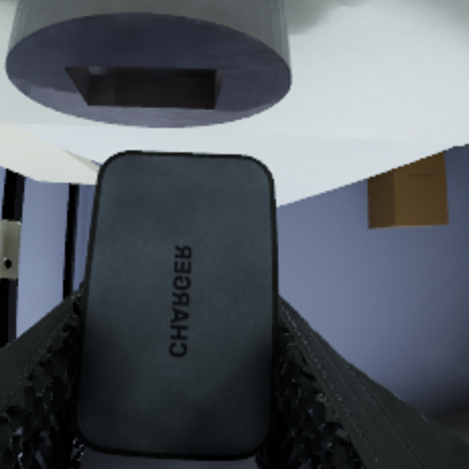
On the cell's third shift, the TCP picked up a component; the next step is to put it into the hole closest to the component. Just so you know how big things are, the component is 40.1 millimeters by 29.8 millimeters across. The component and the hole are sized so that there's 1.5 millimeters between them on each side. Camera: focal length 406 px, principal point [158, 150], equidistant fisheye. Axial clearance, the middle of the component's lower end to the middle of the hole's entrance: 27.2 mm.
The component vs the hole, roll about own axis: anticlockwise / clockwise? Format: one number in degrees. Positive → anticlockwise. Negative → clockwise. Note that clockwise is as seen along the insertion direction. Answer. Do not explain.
+1

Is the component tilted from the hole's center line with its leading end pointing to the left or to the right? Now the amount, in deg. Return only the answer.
right, 1°

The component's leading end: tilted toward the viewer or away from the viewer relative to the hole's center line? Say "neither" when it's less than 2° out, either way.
away

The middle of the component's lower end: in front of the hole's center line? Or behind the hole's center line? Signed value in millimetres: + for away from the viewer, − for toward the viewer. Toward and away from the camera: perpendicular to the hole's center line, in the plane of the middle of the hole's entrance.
-9.4

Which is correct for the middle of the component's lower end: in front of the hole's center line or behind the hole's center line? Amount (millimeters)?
in front, 9.4 mm
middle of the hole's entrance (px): [147, 89]
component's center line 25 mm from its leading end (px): [181, 272]
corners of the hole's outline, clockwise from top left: [63, 66], [226, 69], [214, 109], [88, 106]
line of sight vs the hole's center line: 69°
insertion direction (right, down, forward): [0.05, -0.97, 0.22]
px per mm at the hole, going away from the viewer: 1.2
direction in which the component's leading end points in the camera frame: [0.06, -0.88, 0.47]
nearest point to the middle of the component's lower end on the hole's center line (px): [142, 180]
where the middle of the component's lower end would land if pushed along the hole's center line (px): [188, 79]
